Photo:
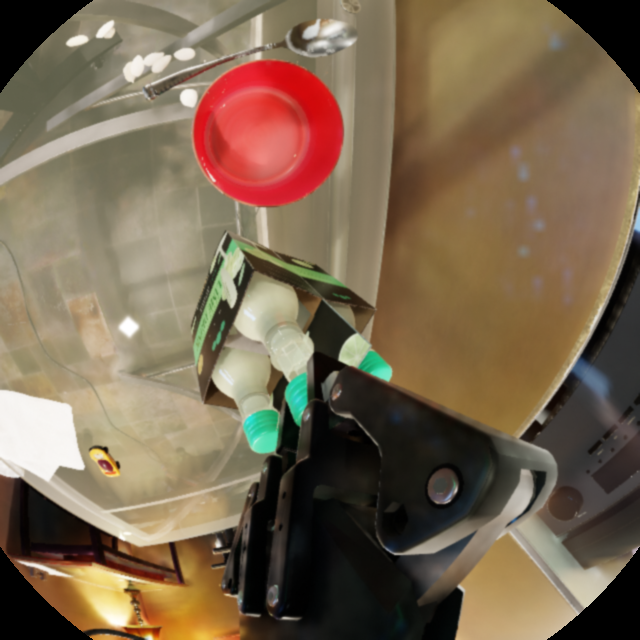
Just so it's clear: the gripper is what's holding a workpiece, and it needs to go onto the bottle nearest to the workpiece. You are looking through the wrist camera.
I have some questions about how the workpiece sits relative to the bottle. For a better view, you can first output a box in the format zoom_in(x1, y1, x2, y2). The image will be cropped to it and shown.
zoom_in(260, 330, 360, 430)
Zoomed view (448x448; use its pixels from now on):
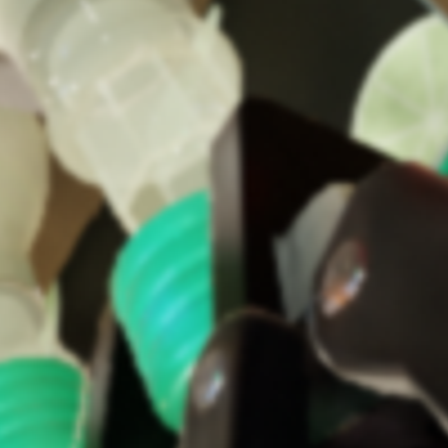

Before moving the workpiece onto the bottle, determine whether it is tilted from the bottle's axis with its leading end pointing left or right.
right

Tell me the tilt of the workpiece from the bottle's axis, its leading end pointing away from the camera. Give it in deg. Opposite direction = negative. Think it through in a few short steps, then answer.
If it were straight, the workpiece would be seen about 53° from end-on
It's seen about 55° from end-on
Its rear end leans 55 - 53 = 2° away from the camera, so its leading end points toward the camera
Answer: -2

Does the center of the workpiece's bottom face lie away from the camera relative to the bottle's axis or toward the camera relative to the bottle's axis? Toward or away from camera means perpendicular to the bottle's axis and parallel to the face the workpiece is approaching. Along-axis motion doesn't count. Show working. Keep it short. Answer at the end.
Leading end at [218, 254], bottle at [200, 190]
Gap along the axis ≈ 6.8 mm
Pushed straight on, it lands at [193, 214]
Its miss has a component of 17.3 px away from the camera
Scale that way ≈ 5.61 px/mm
Offset = 17.3 / 5.61 = 3.1 mm
Answer: away
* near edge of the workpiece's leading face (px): [178, 193]
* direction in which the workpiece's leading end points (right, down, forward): [-0.37, -0.58, 0.73]
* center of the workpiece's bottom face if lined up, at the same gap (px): [226, 230]
